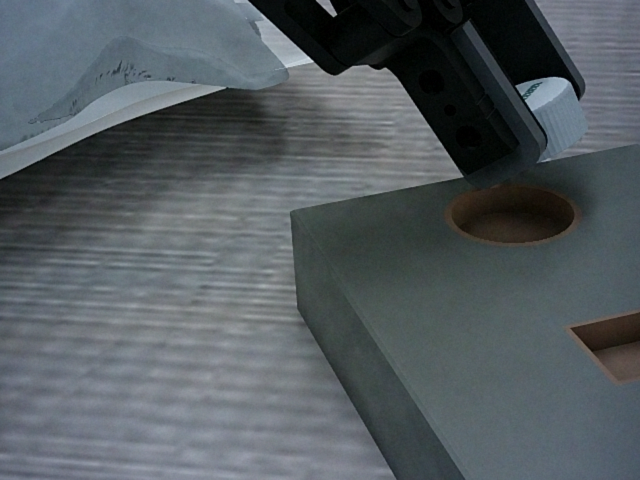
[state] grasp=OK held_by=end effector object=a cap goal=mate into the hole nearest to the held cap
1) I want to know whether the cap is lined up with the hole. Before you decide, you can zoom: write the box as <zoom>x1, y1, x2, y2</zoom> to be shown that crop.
<zoom>370, 80, 640, 350</zoom>
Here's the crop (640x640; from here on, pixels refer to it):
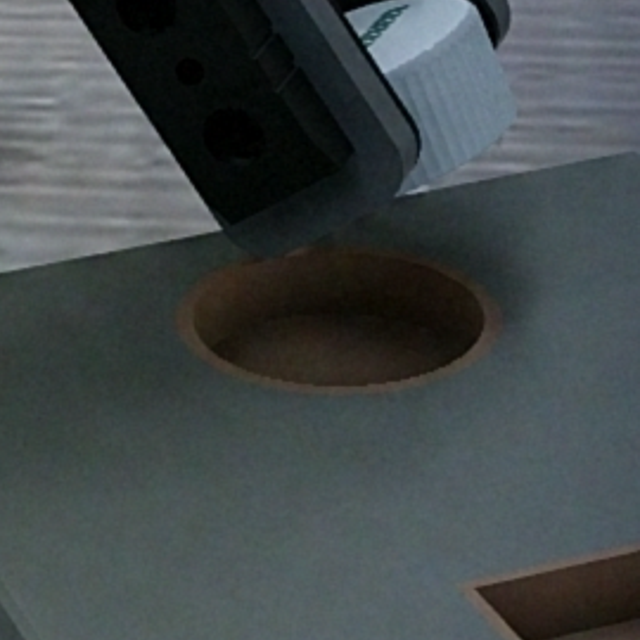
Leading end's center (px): [380, 158]
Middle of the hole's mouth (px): [337, 316]
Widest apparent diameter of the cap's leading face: 289 px
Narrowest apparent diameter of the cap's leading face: 83 px
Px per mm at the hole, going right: 9.2
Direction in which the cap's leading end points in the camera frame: [0.39, 0.87, 0.30]
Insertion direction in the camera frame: [0.06, 0.88, 0.48]
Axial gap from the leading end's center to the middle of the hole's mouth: 16.5 mm
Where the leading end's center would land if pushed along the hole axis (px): [378, 293]
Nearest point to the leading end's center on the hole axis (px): [339, 180]
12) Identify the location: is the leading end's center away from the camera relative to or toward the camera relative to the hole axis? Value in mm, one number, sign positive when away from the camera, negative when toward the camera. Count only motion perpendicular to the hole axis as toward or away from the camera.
5.7
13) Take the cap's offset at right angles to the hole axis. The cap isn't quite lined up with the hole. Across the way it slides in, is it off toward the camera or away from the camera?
away
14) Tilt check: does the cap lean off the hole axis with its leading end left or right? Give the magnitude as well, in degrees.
Right, 21°
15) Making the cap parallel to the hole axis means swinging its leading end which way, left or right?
Left
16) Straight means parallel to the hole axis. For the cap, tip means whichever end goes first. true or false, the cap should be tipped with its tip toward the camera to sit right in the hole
false
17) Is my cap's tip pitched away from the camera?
No.
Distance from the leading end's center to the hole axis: 7.2 mm
